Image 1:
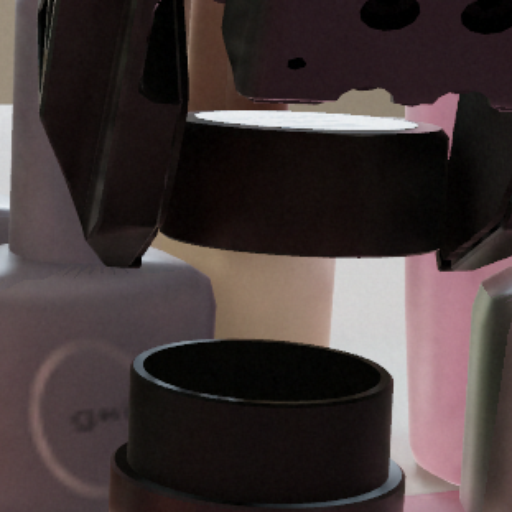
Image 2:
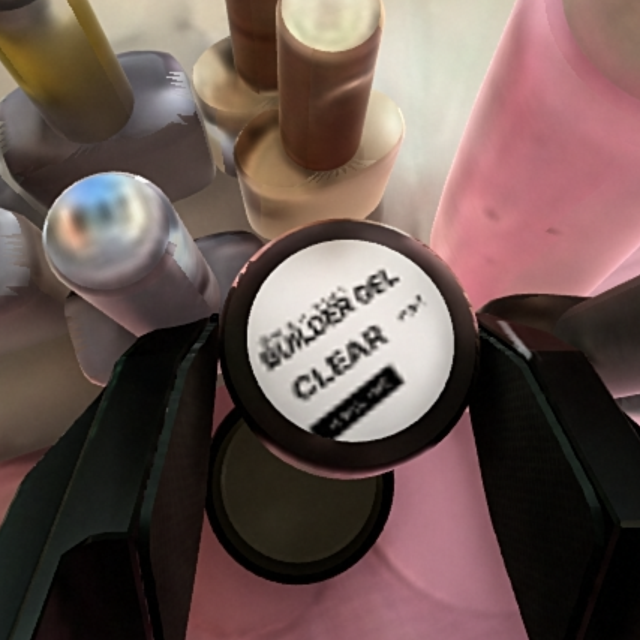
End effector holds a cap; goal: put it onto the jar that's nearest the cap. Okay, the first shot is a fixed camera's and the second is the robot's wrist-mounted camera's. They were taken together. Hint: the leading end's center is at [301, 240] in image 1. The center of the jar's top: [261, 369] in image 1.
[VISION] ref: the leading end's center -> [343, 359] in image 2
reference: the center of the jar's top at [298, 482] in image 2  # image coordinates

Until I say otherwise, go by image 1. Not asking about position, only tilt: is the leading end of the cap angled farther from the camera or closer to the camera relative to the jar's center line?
closer

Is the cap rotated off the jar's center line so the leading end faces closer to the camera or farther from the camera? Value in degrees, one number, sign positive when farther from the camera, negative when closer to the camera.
-5

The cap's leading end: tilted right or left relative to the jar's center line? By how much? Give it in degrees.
0°

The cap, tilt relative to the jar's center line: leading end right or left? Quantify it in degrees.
0°

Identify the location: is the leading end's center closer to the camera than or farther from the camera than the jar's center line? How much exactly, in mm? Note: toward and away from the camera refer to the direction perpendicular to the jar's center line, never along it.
farther, 20.5 mm

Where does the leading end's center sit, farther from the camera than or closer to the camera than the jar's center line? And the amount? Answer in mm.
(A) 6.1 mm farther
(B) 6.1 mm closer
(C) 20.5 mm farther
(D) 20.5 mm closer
C

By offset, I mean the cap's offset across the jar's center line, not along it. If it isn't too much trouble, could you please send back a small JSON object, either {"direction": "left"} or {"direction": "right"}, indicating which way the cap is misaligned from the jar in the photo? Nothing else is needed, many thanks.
{"direction": "right"}

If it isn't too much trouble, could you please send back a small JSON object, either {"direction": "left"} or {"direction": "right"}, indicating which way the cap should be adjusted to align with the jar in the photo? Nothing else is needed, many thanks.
{"direction": "left"}
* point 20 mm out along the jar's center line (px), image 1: [271, 211]
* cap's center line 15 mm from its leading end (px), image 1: [307, 125]
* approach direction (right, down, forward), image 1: [-0.04, 0.97, 0.24]
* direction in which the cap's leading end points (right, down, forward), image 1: [-0.04, 0.99, 0.15]
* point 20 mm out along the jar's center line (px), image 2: [298, 491]
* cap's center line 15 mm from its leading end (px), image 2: [352, 336]
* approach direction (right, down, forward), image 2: [-0.04, 0.25, 0.97]
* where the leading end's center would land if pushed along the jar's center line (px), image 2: [338, 367]
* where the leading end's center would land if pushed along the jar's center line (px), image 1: [295, 331]
